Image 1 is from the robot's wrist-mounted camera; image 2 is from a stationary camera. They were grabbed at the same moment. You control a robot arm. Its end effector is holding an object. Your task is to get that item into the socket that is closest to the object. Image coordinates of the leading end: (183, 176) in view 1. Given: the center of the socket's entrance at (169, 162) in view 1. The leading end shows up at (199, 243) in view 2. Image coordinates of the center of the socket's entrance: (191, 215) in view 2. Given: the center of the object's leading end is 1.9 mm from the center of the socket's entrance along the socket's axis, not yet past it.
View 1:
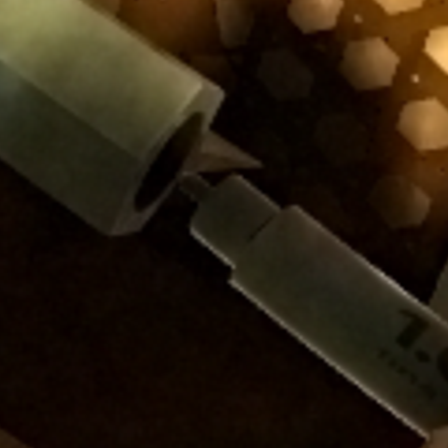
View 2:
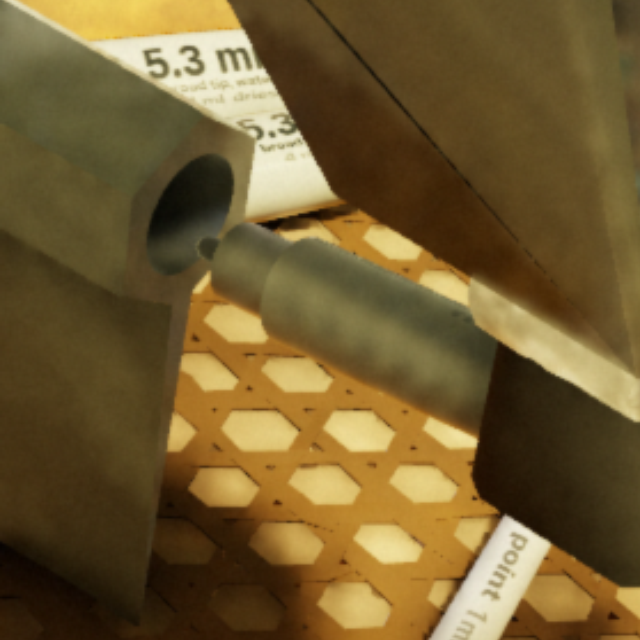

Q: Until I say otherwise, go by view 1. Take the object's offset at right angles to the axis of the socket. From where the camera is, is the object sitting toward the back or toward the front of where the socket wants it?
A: back
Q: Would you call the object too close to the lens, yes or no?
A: No
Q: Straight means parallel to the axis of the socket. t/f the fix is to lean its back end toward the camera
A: false
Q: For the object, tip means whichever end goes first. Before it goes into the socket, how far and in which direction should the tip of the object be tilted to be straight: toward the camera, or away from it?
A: 8° toward the camera
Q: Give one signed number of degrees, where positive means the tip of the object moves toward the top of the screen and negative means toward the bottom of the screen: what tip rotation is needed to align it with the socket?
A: -7
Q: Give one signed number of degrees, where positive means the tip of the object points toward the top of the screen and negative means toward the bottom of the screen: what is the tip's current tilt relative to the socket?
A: 7
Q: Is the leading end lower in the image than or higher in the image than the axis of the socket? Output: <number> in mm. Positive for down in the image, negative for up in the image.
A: 0.4
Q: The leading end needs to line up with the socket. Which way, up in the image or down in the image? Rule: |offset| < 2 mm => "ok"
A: ok
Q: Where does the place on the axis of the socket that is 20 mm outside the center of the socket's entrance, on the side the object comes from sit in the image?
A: (306, 254)
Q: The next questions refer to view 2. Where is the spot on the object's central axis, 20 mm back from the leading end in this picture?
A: (347, 315)
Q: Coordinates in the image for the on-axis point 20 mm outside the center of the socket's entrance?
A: (347, 304)
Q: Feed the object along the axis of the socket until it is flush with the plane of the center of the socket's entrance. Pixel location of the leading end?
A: (184, 235)
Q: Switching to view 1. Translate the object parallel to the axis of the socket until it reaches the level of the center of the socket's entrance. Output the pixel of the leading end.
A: (170, 167)
